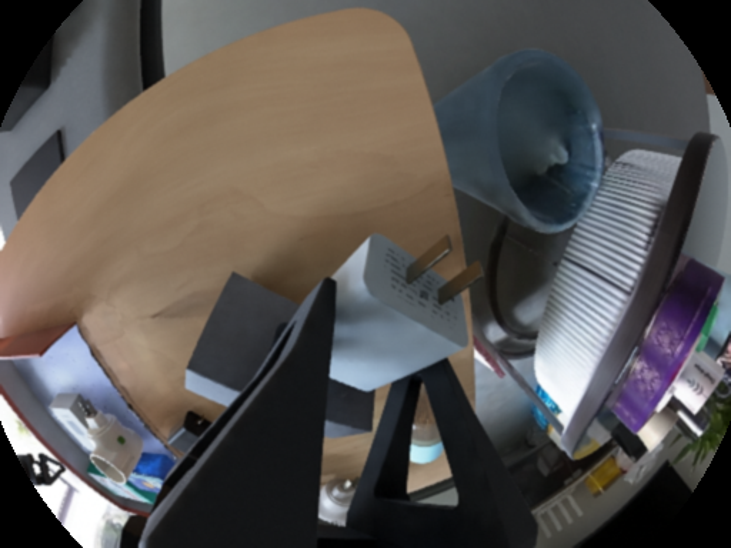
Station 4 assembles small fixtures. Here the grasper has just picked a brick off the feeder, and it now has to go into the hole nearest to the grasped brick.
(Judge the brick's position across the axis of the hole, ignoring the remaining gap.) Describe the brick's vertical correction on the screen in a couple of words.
Move it up
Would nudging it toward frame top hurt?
No
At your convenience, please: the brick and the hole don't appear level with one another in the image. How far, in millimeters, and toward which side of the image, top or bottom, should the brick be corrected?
Toward the top, 2.2 mm
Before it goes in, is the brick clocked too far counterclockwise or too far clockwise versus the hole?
clockwise
